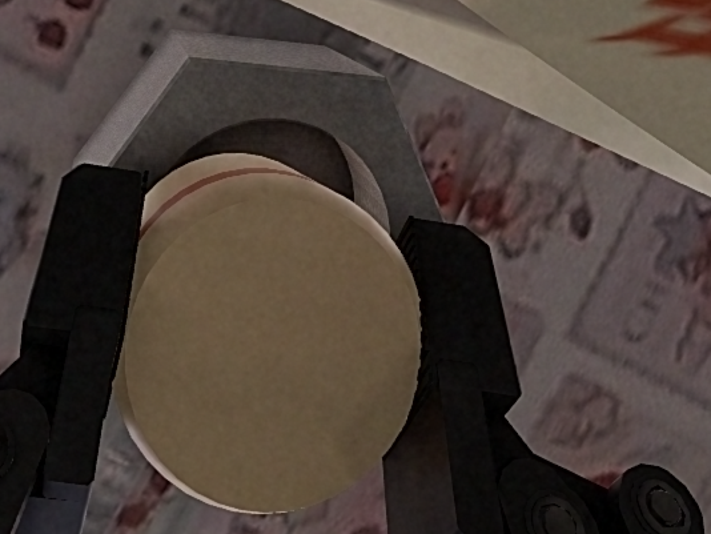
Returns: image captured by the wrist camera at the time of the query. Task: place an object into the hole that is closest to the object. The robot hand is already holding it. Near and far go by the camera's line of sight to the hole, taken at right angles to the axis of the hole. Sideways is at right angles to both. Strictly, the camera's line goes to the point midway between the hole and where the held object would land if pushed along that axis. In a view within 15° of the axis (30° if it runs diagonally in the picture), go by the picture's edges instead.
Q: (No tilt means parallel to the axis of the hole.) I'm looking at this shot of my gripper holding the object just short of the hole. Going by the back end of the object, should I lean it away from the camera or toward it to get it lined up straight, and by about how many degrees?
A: Away from the camera, 7°
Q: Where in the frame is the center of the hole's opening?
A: (268, 243)
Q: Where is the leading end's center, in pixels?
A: (233, 273)
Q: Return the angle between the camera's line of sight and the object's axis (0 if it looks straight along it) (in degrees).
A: 14°
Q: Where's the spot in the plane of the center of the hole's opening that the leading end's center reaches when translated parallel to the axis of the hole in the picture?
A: (227, 256)
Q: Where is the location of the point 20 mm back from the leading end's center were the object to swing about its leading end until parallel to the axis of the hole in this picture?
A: (259, 343)
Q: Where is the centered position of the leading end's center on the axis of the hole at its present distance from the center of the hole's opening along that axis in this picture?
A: (276, 260)
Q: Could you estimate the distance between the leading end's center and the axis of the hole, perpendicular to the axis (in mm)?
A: 6 mm
